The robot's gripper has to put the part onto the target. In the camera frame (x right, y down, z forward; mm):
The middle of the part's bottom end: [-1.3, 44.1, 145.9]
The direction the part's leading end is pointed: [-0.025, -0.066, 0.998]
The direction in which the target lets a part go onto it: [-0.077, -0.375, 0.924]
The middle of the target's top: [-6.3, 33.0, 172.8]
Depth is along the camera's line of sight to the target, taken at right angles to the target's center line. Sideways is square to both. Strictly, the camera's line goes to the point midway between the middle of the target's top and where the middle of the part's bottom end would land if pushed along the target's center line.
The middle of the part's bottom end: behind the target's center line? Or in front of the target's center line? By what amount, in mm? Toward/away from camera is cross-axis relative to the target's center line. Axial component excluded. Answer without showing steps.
0.4 mm behind
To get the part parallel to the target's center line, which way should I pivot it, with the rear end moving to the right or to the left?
right
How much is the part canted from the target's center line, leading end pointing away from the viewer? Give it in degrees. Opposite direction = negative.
+18.5
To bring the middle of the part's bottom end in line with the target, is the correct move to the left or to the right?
left
